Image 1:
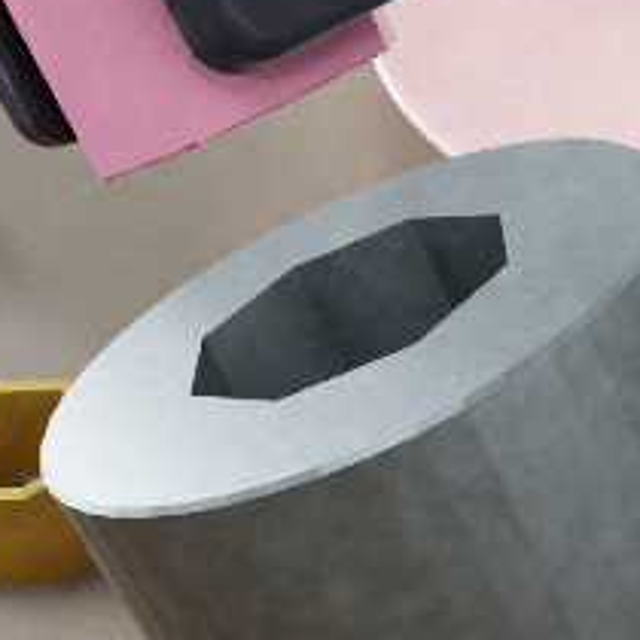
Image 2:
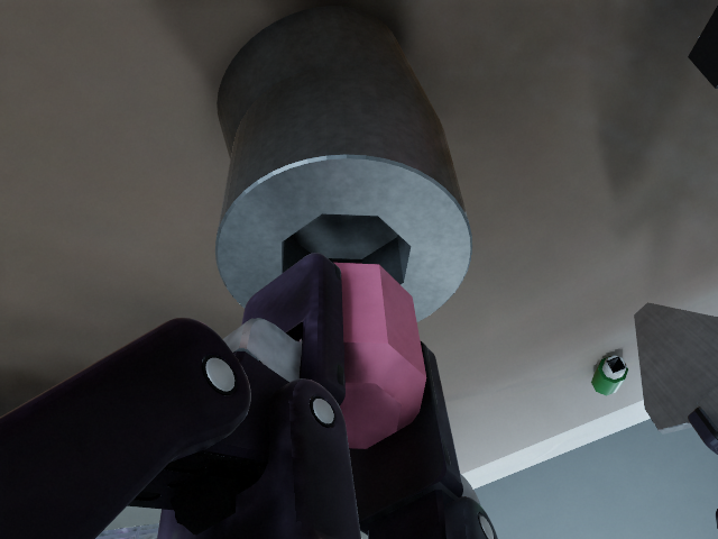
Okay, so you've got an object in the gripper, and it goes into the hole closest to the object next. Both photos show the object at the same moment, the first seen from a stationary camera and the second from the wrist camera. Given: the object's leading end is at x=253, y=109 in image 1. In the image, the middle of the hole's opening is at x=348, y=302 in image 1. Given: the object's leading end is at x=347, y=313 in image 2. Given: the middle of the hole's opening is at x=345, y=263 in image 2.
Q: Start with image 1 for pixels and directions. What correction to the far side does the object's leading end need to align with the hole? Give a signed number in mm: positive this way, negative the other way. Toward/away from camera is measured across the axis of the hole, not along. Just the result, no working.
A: -3.2

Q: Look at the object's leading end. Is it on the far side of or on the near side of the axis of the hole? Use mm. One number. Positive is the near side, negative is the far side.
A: -3.2

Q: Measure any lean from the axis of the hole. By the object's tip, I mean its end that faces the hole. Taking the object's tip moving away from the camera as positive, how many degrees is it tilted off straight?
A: -10°

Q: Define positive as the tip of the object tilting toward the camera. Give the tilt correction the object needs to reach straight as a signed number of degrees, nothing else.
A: -10
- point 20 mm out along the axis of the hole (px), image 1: x=251, y=110
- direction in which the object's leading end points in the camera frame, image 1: [0.40, 0.86, 0.32]
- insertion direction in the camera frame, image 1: [0.36, 0.80, 0.48]
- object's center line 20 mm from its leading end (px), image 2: x=349, y=377
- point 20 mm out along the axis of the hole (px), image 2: x=347, y=324
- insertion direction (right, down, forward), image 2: [-0.05, -0.71, 0.70]
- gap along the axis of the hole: 19.3 mm
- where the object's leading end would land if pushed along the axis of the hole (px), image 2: x=344, y=254
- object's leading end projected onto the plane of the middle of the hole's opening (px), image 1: x=346, y=291
